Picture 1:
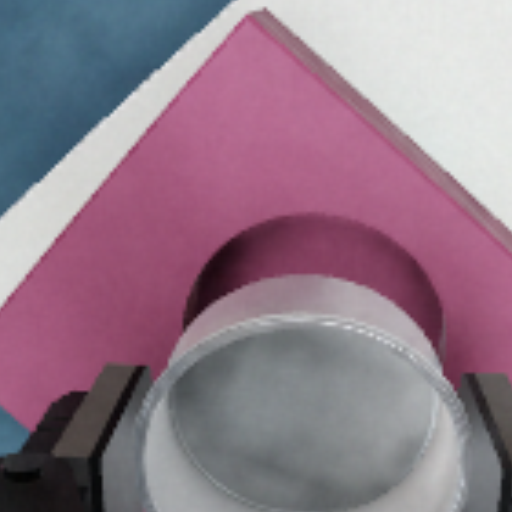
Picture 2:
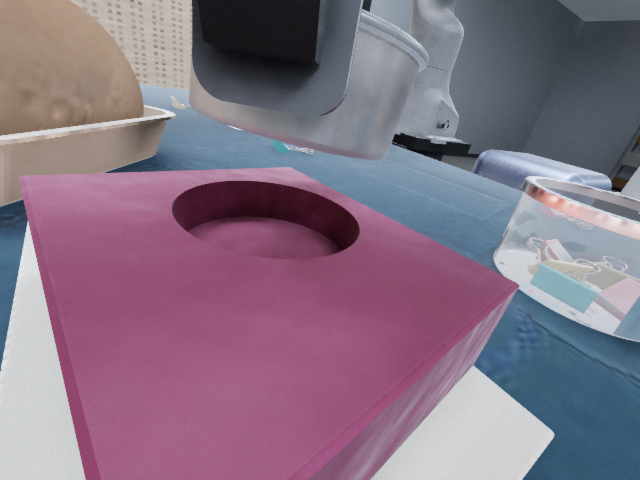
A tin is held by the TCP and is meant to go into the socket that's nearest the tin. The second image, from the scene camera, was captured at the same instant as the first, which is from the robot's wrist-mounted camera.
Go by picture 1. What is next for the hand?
Tilt the tin's tail end 5° left and 3° to the near side, pivoting on its leading end. Move the tin 2.5 mm to the near side. Then slide it straight in.
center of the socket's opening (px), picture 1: (313, 342)
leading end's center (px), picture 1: (303, 403)
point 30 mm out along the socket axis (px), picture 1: (299, 411)
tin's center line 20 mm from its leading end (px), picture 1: (302, 467)
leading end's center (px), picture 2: (292, 132)
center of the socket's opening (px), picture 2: (271, 211)
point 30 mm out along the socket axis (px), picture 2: (287, 92)
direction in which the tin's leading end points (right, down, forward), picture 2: [-0.26, 0.89, 0.38]
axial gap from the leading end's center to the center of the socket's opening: 21.5 mm
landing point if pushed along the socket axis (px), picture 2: (280, 213)
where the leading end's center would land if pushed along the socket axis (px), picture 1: (313, 355)

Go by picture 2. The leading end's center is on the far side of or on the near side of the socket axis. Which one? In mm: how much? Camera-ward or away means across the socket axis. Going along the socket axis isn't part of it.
near side, 0.4 mm
